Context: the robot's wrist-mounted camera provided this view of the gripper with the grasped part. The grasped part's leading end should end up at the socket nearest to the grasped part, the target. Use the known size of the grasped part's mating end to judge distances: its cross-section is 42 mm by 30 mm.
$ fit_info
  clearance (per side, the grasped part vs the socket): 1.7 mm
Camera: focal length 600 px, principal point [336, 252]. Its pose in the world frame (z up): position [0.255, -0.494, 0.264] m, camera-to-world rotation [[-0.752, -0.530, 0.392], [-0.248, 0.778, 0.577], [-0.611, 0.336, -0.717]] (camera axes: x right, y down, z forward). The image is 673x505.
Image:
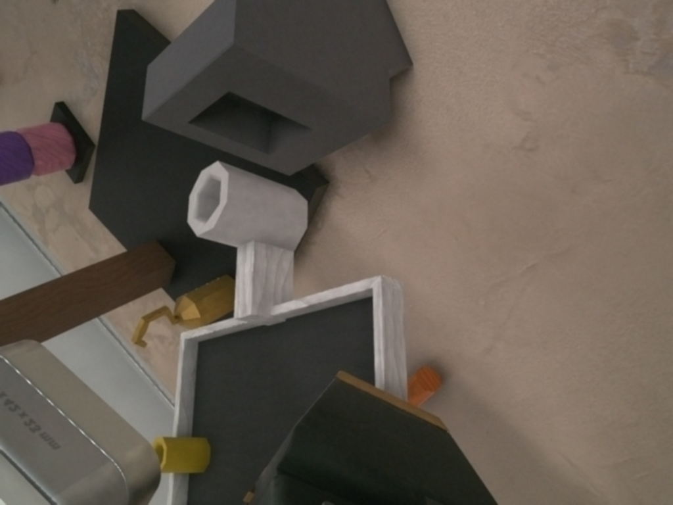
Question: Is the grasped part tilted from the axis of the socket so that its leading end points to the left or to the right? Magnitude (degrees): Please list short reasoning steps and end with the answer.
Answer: Leading end at [250, 180]
50 mm back along its center line: [245, 289]
If it were straight, that would be at [245, 289]
The difference has a component of 0.1 px to the left
At about 2.42 px/mm, that's 0.1 / 2.42 = 0.0 mm
Its back end leans asin(0.0 / 50) = 0° that way
Answer: 0°
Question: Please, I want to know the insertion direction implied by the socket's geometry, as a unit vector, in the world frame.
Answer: [0.63, -0.55, -0.54]
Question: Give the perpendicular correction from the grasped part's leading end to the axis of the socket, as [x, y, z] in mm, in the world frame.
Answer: [-1.0, -3.8, 2.7]
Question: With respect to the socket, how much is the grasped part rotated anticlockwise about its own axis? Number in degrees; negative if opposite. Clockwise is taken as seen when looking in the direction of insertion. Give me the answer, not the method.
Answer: -1
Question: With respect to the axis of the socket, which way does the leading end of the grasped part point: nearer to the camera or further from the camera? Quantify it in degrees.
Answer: 0°
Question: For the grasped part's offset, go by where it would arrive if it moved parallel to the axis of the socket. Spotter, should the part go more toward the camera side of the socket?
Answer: Yes
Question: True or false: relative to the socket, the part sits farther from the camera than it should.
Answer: True
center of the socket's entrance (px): [251, 126]
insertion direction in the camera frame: [0.00, -0.95, 0.32]
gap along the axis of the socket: 24.6 mm
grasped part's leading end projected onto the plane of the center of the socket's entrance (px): [252, 131]
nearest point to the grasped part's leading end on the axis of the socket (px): [248, 175]
